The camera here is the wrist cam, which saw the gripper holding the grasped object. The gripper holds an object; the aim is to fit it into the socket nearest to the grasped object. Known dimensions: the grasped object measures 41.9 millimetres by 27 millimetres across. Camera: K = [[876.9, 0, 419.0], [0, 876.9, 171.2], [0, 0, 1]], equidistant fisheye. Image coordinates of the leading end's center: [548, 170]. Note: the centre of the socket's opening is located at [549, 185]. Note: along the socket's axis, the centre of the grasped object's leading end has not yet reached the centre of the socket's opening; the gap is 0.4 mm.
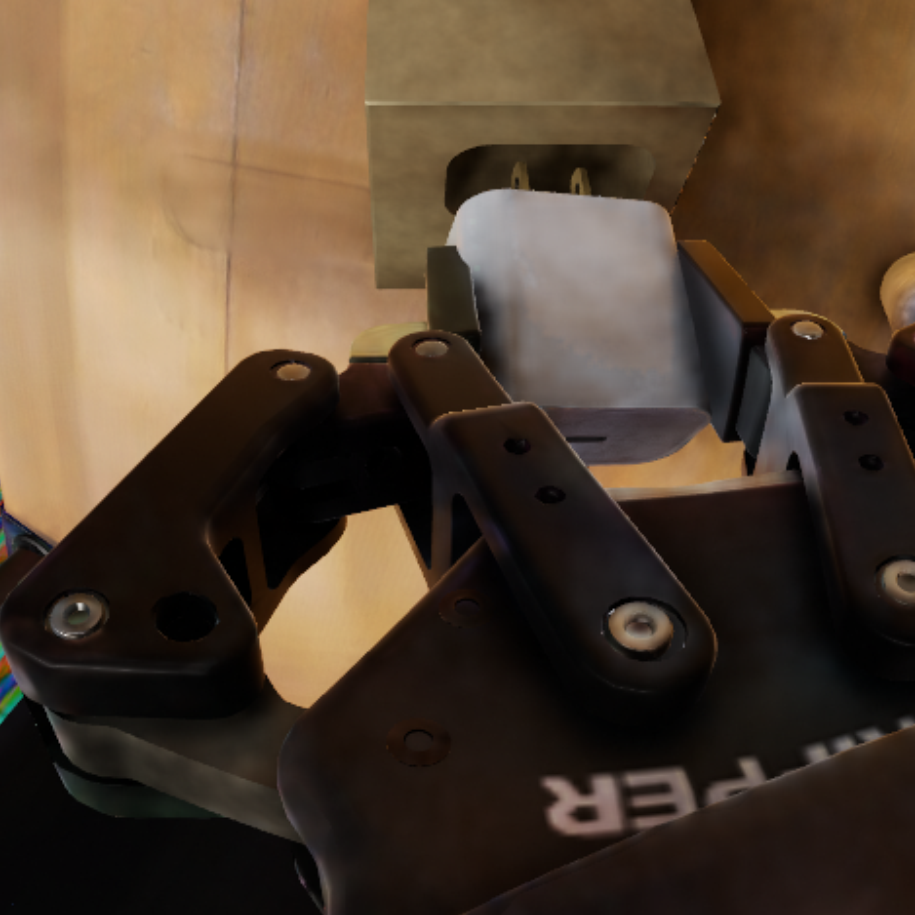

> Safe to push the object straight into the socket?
No. Tilt the object's tail end 3° farther from the camera, pivoting on its leading end. Turn it 9° counterclockwise, as seen from its tail end. Shift the object 6 mm farther from the camera. Then guide it straight in.
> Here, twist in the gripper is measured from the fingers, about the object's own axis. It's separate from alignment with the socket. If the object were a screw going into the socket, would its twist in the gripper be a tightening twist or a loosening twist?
It would be a tightening twist of 9 degrees.
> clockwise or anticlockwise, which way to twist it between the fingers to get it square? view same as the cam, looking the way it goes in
anticlockwise
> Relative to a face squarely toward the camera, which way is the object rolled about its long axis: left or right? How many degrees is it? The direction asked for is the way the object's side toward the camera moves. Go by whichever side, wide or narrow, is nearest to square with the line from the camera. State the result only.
right, 22°
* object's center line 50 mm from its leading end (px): [578, 397]
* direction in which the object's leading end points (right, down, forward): [-0.02, -0.78, 0.62]
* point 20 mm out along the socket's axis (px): [558, 269]
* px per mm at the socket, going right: 4.8
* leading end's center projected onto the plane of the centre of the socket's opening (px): [547, 168]
